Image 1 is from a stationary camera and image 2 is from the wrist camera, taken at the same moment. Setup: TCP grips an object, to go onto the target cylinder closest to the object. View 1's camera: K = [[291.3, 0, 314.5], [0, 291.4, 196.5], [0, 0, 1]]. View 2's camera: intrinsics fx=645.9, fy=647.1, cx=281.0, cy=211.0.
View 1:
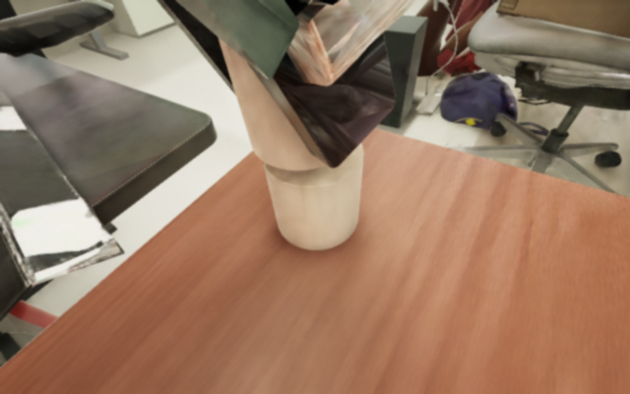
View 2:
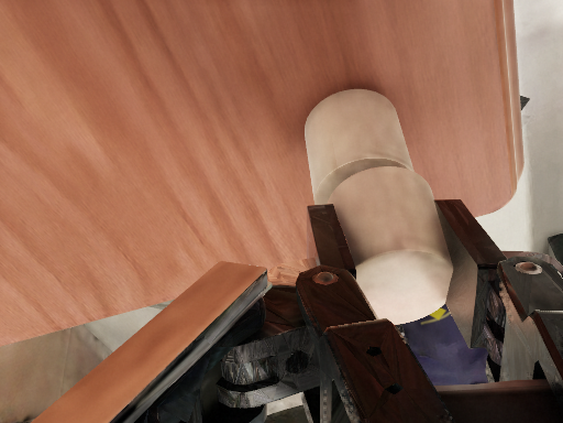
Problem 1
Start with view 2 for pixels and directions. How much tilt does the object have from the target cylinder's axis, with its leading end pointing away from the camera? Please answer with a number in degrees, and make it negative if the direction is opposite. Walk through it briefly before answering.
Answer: If it were straight, the object would be seen about 48° from end-on
It's seen about 46° from end-on
Its tail end leans 48 - 46 = 2° nearer to the camera, so its leading end points further from the camera
So: 2
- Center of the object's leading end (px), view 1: (303, 134)
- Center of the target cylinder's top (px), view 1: (312, 150)
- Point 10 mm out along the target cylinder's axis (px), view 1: (309, 119)
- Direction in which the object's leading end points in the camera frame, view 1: [0.09, 0.64, 0.76]
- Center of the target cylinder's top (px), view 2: (366, 196)
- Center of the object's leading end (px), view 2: (379, 205)
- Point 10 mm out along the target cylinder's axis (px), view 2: (372, 223)
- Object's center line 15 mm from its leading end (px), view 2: (388, 246)
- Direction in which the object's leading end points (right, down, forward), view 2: [-0.06, -0.70, 0.71]
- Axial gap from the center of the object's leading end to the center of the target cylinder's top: 4.3 mm
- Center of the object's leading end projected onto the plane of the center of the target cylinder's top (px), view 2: (376, 194)
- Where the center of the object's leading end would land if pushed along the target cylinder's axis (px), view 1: (304, 147)
